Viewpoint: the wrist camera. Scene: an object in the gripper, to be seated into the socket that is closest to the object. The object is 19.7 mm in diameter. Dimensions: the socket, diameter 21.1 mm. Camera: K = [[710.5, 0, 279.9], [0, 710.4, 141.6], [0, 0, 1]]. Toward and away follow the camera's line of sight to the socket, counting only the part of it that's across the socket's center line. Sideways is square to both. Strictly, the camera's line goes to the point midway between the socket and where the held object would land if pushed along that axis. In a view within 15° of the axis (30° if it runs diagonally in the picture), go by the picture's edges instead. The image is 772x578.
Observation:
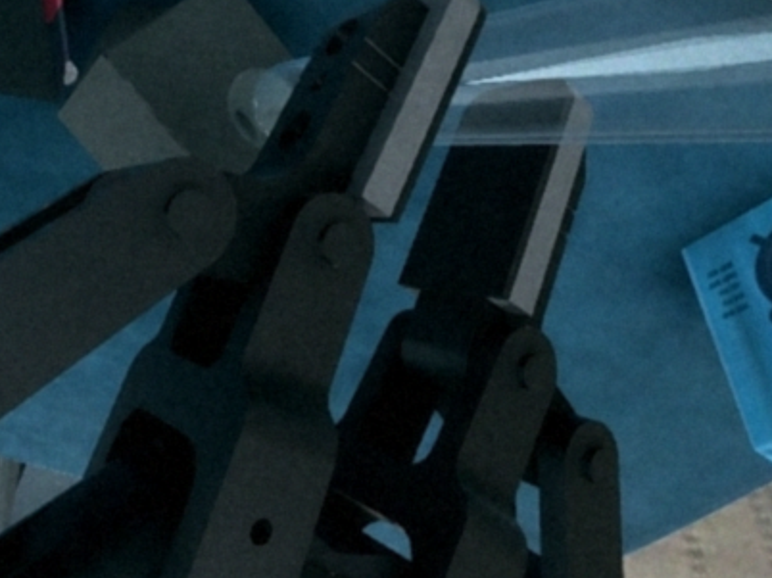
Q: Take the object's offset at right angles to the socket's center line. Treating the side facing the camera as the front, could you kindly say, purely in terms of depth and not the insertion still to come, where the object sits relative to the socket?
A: In front of it
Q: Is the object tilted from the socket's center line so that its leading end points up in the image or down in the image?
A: up
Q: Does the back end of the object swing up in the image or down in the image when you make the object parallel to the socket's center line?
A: up
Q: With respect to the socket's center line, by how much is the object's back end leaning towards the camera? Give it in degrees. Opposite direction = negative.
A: 14
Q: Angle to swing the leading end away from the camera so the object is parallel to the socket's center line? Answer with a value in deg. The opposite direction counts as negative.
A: -14
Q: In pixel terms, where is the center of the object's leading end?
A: [289, 104]
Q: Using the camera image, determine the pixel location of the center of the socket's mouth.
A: [267, 109]
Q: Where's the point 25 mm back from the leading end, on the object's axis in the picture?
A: [348, 97]
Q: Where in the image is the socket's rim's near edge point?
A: [240, 128]
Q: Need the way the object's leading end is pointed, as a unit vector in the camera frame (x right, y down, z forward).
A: [-0.46, 0.01, 0.89]
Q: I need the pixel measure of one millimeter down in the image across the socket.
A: 3.8
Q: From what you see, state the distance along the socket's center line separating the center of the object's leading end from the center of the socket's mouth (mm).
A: 18.3
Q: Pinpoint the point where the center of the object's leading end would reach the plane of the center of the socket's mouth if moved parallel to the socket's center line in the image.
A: [252, 130]
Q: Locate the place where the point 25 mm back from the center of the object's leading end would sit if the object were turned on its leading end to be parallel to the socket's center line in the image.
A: [353, 60]
